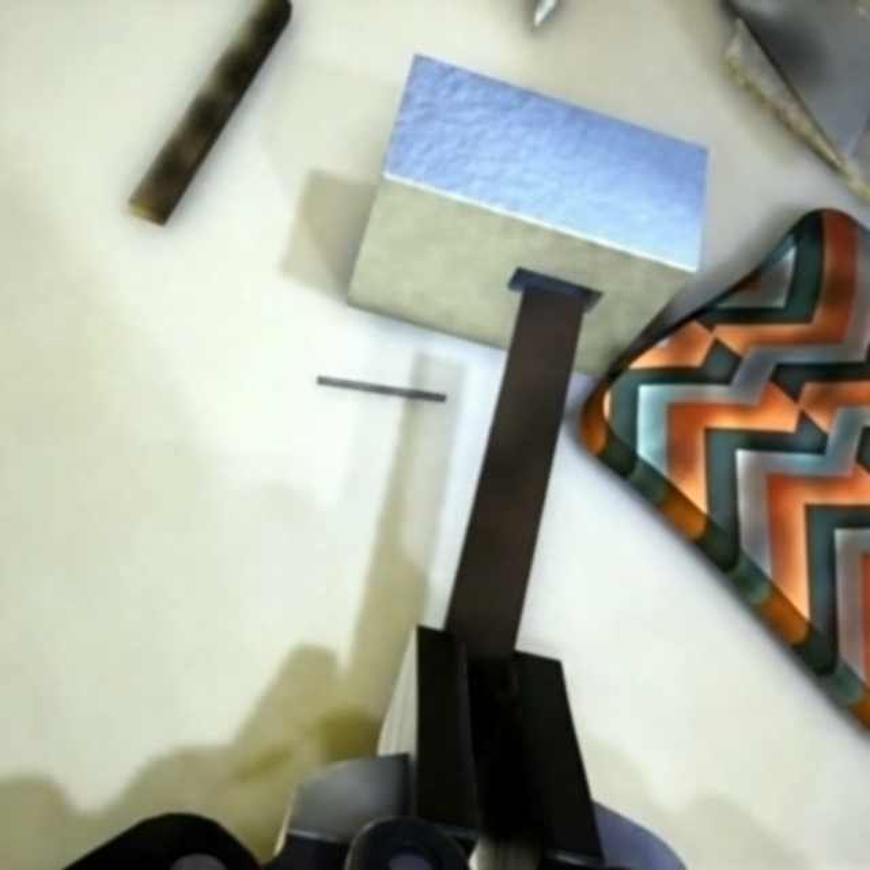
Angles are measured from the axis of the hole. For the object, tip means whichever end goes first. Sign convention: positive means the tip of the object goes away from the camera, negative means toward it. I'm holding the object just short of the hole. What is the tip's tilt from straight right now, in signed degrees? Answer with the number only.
-6
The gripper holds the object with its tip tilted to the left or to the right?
The tip is tilted to the right.
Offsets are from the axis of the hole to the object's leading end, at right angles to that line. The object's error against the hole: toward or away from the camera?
Toward
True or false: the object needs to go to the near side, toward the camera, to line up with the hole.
False
